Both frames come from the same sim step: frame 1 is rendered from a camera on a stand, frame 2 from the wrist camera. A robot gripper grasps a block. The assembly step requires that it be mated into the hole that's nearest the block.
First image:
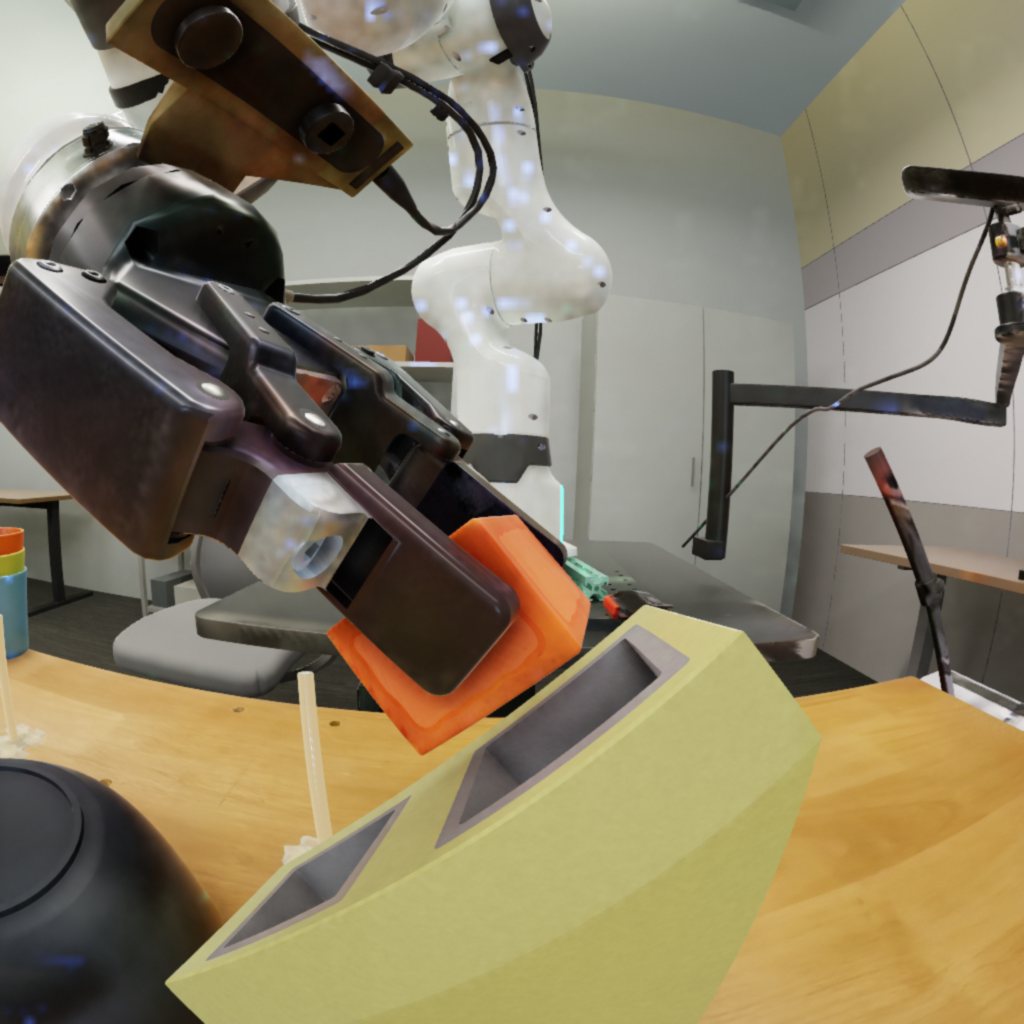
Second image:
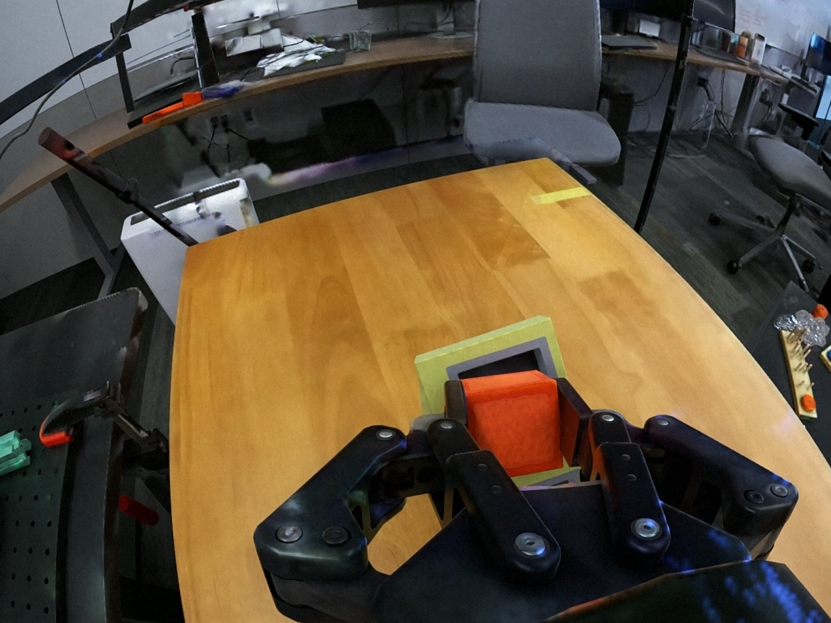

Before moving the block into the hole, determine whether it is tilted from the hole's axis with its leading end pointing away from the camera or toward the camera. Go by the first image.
Away
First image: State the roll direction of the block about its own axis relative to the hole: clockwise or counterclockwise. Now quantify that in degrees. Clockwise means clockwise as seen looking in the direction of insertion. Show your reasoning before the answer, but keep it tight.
Across its leading end, its midline runs from (449, 719) to (589, 622)
Matched to the hole, that would run from (445, 725) to (589, 619)
So it's rolled about 11° clockwise
Answer: Clockwise, 11°
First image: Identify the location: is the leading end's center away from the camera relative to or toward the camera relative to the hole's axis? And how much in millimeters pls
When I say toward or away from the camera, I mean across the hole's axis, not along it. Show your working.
The first image: leading end at (515, 675), hole at (557, 719)
The second image: leading end at (501, 415), hole at (511, 400)
Let g be the gap along the axis, d the offset away from the first image's camera, and s the offset to the right in the first image
s ≈ -0.4 mm
In the first image it looks 12.5 mm out along the axis: 0.97 g + 0.24 d = 12.5
In the second image it looks -7.2 mm across the axis (right is positive): -0.99 d + 0.13 s = -7.2
Solving: g = 11.1 mm, d = 7.2 mm
Answer: Away, 7.2 mm
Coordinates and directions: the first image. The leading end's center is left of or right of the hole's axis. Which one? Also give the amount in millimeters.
Left, 0.4 mm
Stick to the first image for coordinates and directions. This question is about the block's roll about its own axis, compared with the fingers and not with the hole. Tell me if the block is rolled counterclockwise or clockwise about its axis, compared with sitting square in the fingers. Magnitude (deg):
Counterclockwise, 8°
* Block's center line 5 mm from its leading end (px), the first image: (500, 656)
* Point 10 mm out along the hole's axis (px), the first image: (524, 681)
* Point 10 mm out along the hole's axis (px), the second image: (514, 406)
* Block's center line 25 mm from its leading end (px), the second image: (513, 430)
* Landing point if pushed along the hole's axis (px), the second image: (498, 408)
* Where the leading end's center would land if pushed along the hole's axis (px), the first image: (550, 714)
